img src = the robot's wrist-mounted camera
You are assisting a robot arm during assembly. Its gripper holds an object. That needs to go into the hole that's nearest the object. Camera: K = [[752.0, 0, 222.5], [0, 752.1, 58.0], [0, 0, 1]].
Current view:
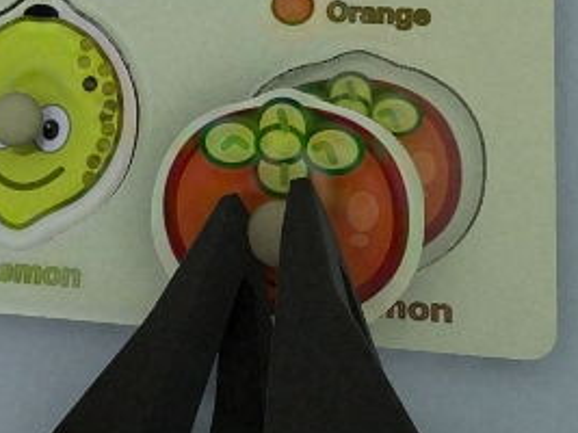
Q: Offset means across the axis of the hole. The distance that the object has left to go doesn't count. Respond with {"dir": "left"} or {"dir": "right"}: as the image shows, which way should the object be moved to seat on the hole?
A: {"dir": "right"}
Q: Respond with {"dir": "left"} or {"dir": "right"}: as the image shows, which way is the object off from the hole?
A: {"dir": "left"}
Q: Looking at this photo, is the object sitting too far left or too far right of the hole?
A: It's sitting too far left.
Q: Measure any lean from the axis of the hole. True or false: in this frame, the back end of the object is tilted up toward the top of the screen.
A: False
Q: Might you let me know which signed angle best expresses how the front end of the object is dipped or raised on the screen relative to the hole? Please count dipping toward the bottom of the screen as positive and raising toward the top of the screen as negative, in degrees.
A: -6°
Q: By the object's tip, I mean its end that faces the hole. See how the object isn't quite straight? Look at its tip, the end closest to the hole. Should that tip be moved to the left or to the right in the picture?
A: Left
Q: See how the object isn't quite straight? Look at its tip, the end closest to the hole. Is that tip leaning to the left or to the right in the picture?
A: Right
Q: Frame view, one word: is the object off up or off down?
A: down
